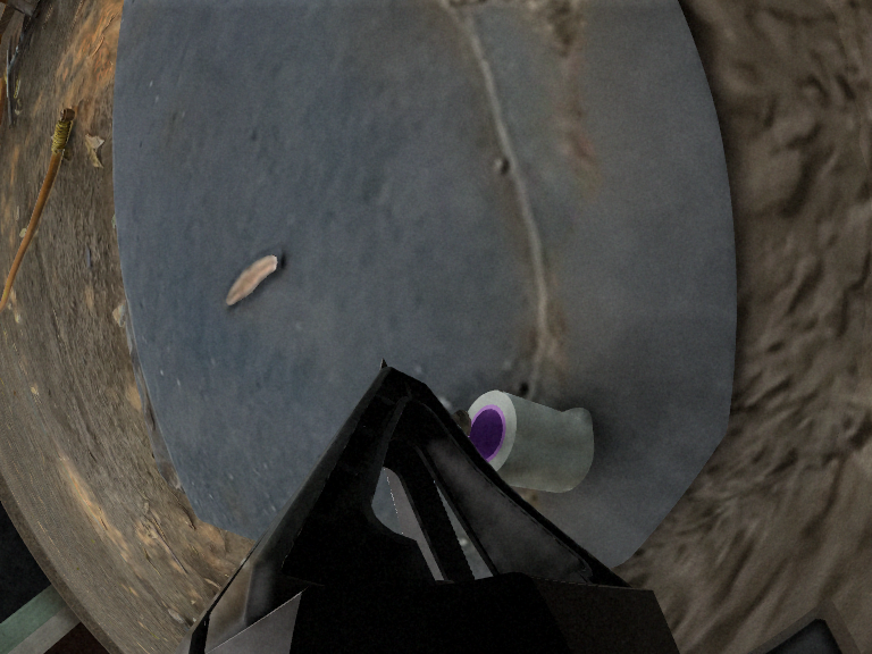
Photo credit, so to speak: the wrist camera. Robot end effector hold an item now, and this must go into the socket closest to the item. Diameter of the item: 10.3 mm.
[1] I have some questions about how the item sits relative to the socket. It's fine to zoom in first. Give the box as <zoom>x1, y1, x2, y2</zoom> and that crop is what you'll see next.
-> <zoom>430, 390, 550, 510</zoom>
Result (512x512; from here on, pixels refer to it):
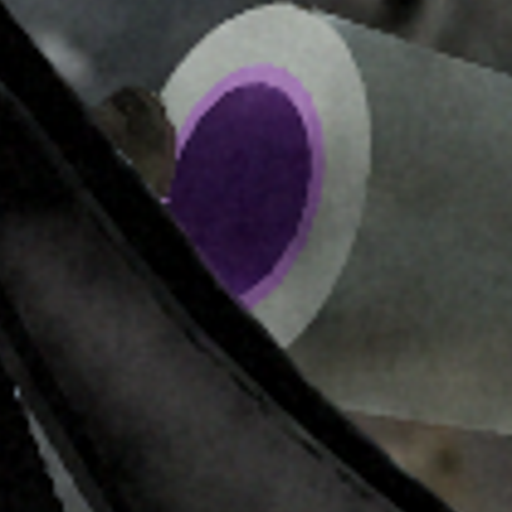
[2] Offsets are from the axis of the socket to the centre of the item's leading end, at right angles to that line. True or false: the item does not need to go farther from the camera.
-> False
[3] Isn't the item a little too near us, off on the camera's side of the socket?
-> Yes
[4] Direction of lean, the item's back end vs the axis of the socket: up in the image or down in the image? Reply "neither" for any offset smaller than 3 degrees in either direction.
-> neither
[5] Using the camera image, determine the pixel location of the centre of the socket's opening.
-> [234, 190]
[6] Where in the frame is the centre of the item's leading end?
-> [142, 167]
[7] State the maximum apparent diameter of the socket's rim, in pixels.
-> 223 px
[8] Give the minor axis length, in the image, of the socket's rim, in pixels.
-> 135 px
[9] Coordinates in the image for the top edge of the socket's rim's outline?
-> [265, 82]
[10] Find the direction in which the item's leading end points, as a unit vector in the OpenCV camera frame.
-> [0.84, 0.34, 0.43]
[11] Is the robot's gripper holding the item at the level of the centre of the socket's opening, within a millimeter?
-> No
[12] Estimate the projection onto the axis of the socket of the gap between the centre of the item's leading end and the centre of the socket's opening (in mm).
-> 10.2 mm
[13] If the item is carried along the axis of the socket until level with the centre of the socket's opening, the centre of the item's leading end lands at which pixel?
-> [262, 199]
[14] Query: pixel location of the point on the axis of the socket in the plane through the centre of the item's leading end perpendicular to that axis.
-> [116, 158]
